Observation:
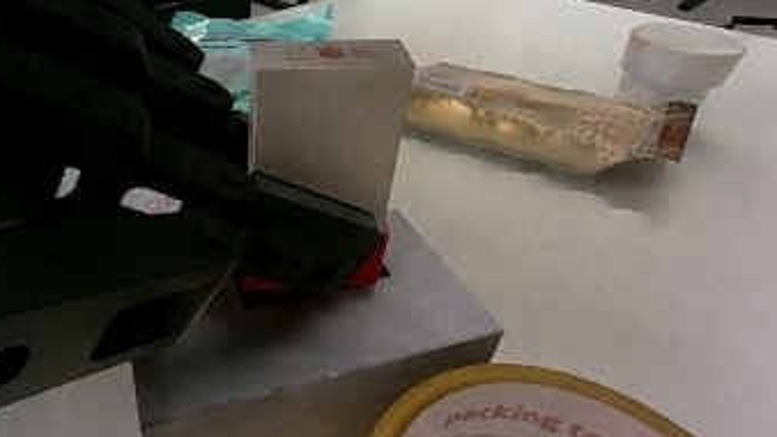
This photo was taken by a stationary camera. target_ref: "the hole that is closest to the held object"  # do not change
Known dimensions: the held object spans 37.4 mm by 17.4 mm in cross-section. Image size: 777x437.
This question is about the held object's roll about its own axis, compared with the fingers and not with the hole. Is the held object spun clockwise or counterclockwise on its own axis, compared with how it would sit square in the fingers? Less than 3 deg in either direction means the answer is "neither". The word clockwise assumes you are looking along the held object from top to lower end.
clockwise
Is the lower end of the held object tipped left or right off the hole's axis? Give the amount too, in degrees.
2 deg left
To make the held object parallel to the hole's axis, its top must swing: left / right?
left
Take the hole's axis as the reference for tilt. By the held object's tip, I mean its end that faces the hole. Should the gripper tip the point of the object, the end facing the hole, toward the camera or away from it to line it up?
Toward the camera
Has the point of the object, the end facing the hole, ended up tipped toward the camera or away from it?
Away from it
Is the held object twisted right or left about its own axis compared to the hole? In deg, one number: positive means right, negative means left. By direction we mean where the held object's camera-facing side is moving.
-13
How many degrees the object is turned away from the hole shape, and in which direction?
13° clockwise
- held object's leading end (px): (307, 264)
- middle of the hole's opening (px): (307, 267)
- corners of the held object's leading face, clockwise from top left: (241, 245), (364, 240), (377, 284), (244, 290)
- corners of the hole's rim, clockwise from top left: (233, 259), (355, 234), (384, 275), (251, 306)
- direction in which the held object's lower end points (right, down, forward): [-0.02, 0.70, 0.71]
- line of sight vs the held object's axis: 43 deg
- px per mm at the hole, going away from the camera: 2.3
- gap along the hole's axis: 1.2 mm
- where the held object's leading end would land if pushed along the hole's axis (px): (306, 267)
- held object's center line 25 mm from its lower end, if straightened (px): (312, 192)
